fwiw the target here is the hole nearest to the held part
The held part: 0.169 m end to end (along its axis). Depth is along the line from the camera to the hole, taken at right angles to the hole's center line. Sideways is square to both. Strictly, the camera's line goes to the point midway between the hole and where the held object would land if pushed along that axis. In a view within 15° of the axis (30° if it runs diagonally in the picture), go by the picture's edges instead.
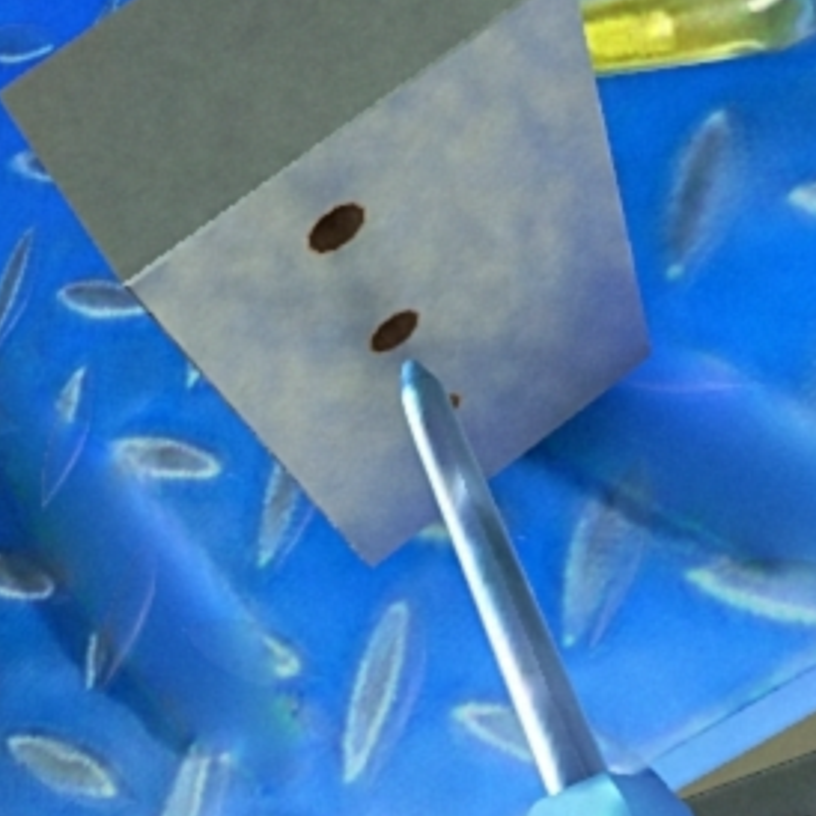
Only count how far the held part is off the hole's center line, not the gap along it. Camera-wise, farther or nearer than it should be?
Farther

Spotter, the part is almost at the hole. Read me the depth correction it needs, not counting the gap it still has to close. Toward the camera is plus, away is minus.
+7.1 mm

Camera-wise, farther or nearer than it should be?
Farther

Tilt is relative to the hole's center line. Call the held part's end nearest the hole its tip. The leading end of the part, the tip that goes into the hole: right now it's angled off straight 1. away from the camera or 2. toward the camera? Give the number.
1

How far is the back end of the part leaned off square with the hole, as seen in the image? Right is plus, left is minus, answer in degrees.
-10°
